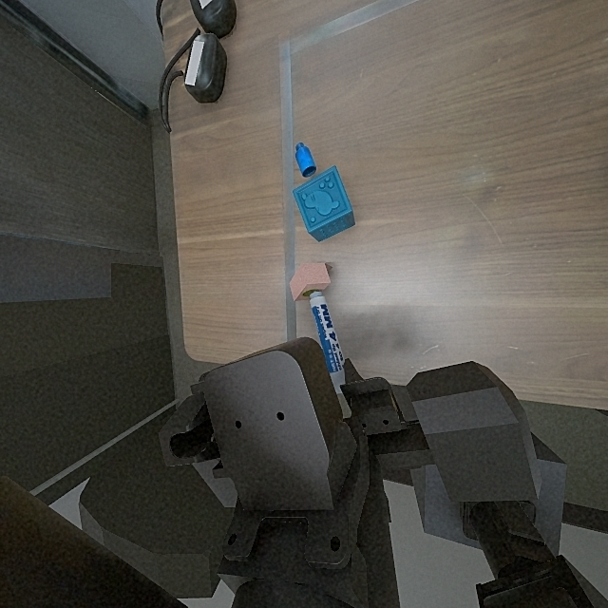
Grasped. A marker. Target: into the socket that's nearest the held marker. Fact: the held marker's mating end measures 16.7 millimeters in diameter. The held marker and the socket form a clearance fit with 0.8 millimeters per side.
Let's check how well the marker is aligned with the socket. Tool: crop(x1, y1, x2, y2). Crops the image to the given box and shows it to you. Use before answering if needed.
crop(280, 250, 380, 350)
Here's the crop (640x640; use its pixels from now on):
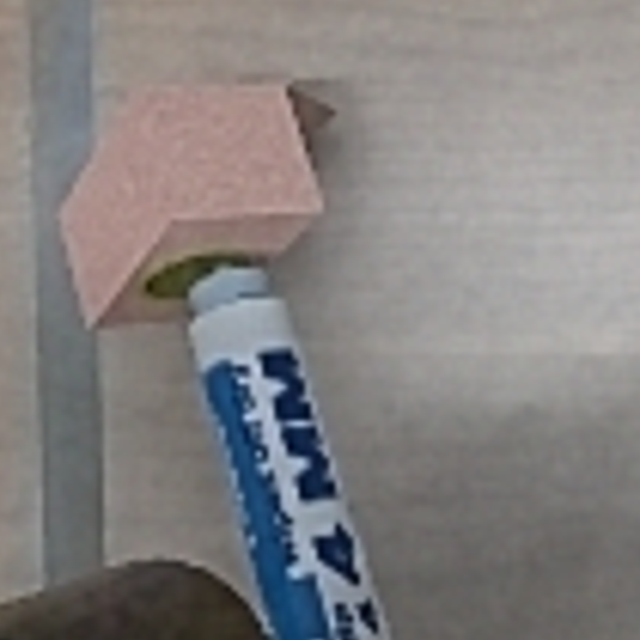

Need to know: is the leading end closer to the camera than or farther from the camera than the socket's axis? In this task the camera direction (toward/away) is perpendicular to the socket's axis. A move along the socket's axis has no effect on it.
Closer

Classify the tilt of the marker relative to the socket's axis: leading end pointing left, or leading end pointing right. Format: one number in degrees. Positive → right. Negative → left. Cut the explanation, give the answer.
0

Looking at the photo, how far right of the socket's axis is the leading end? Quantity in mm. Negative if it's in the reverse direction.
5.1

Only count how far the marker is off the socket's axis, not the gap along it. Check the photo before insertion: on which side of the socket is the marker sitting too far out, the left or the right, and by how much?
The right, 5.1 mm
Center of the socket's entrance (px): (194, 276)
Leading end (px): (221, 265)
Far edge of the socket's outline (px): (199, 293)
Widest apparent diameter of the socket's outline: 102 px
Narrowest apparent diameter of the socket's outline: 37 px
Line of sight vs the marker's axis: 69°
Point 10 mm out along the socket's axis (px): (208, 327)
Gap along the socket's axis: 4.3 mm
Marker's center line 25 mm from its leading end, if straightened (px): (262, 402)
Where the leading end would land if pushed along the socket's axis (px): (215, 242)
